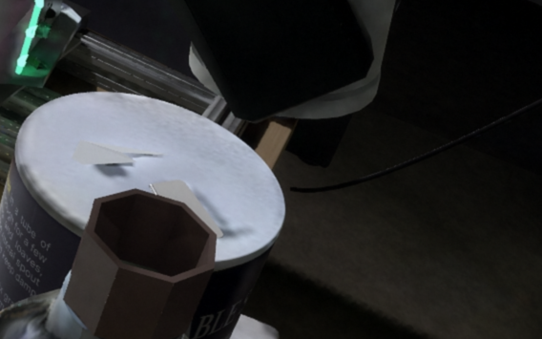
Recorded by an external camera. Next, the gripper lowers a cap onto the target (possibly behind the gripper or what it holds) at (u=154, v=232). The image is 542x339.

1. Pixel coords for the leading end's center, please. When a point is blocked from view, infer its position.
[283, 72]

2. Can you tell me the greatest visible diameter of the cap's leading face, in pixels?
190 px

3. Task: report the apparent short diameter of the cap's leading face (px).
82 px

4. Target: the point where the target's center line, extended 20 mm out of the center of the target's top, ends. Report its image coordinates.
[187, 144]

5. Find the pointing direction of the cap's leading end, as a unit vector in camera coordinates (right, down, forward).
[-0.15, 0.84, 0.51]

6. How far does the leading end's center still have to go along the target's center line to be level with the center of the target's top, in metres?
0.039 m

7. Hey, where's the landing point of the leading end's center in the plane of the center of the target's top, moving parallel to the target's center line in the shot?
[207, 250]

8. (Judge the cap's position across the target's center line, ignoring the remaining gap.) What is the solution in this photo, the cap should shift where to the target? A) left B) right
A

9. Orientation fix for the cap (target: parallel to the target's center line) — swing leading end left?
Yes

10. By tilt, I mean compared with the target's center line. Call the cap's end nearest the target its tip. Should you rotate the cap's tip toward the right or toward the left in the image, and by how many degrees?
Toward the left, 12°
